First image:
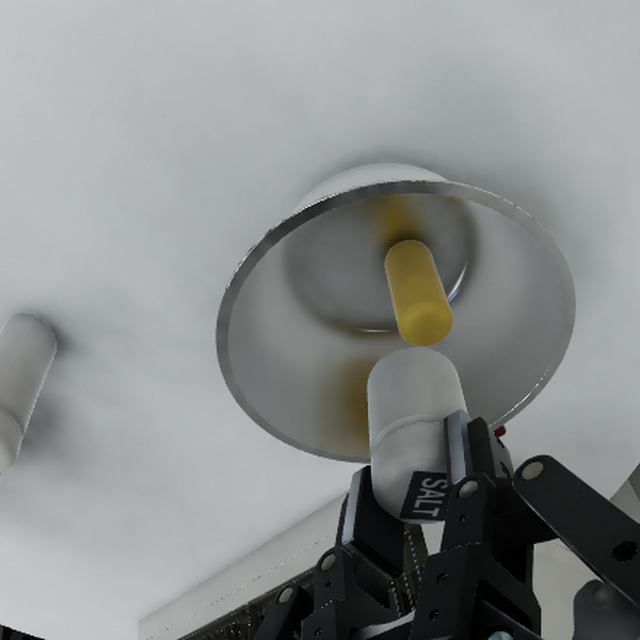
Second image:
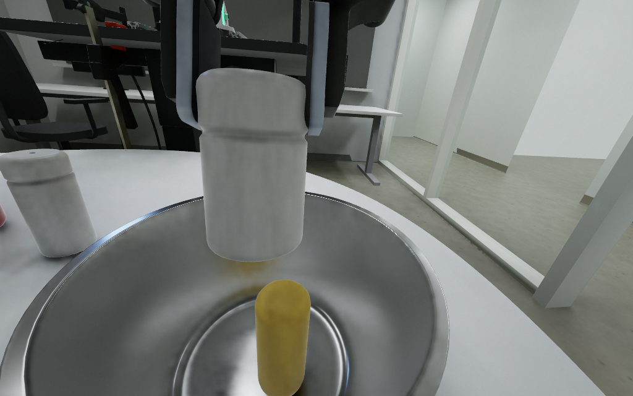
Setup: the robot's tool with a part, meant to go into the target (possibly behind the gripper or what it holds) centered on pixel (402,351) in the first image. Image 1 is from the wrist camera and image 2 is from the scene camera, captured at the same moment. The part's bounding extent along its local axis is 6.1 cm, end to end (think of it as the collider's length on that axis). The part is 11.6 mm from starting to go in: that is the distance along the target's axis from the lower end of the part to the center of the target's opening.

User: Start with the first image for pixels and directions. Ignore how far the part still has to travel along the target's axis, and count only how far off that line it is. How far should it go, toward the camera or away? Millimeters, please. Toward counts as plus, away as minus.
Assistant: +7.0 mm
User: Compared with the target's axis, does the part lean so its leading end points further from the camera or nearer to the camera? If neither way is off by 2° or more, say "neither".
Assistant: further
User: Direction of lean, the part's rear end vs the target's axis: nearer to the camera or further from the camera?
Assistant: nearer
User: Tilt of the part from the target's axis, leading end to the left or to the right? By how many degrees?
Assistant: right, 4°
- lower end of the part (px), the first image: (412, 381)
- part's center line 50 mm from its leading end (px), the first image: (426, 474)
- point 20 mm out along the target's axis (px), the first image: (410, 385)
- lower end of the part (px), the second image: (257, 240)
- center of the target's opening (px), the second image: (264, 253)
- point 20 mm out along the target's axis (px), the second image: (263, 214)
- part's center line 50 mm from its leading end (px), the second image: (255, 110)
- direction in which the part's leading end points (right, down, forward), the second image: [-0.06, 0.96, 0.28]
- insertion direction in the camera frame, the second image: [-0.07, 0.91, 0.41]
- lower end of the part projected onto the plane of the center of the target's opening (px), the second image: (257, 262)
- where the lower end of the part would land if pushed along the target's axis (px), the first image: (408, 362)
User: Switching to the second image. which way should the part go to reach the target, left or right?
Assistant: right
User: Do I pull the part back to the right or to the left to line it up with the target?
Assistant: right
